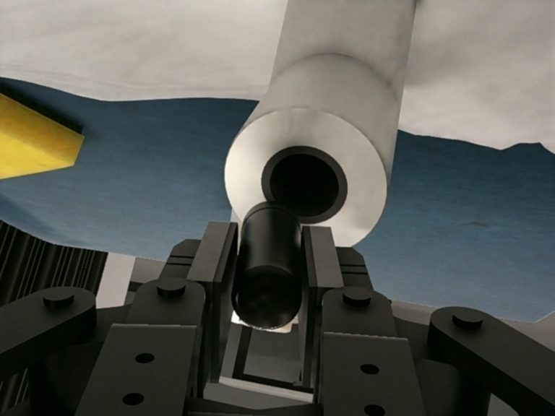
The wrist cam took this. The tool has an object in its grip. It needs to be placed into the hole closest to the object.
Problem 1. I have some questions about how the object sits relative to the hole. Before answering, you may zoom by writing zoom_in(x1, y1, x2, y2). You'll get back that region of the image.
zoom_in(110, 110, 410, 410)
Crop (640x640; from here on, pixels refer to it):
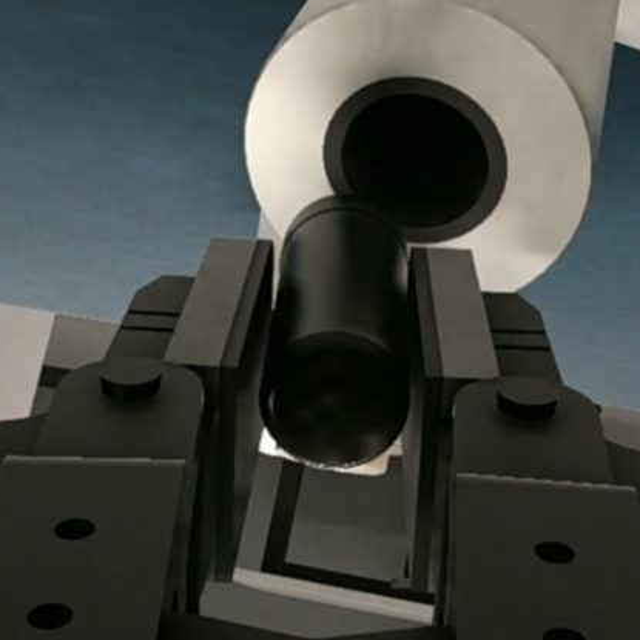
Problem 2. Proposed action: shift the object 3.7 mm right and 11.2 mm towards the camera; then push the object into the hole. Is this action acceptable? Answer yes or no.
No. Swing the object's tail end 7 deg left and 14 deg away from the camera, pivoting on its leading end. Then make that move, and slide it straight in.
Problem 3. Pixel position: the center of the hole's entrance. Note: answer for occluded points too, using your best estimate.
(414, 162)
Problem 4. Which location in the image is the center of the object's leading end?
(345, 252)
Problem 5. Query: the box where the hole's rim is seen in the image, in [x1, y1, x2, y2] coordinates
[341, 94, 488, 228]
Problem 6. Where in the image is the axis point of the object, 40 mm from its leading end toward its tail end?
(335, 387)
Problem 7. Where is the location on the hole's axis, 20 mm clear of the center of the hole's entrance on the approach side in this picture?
(383, 239)
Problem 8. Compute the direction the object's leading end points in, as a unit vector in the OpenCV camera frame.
[0.02, -0.31, 0.95]
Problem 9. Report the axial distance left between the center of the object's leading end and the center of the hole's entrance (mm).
8.4 mm
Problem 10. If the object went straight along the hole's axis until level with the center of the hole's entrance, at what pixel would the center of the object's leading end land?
(358, 220)
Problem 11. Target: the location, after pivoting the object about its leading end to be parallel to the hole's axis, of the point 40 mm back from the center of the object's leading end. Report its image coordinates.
(260, 447)
